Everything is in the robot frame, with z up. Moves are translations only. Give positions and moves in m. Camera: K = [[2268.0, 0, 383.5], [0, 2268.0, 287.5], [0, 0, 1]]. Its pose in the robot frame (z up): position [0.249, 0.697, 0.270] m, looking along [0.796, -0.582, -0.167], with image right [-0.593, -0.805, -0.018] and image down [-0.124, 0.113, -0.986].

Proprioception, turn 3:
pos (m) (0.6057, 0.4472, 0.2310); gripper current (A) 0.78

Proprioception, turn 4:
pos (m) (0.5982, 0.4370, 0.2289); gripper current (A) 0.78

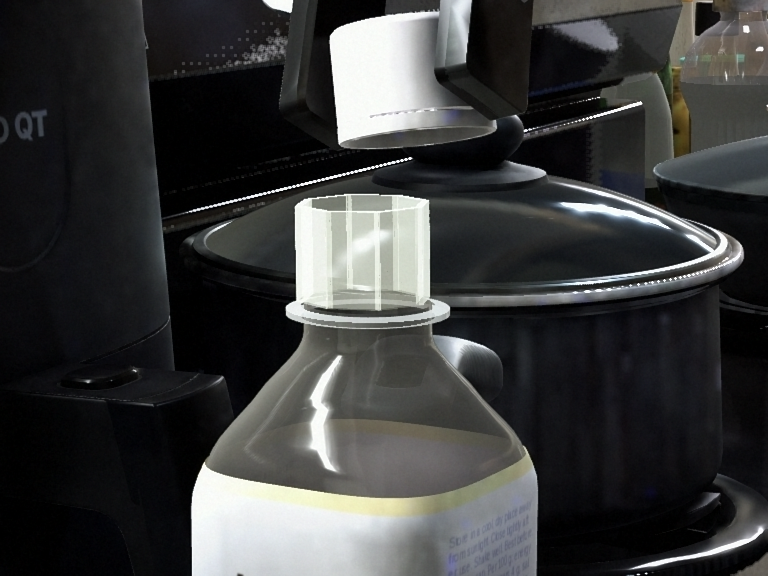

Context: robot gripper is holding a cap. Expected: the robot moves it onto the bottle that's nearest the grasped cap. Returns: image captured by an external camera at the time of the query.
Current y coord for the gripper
0.4370
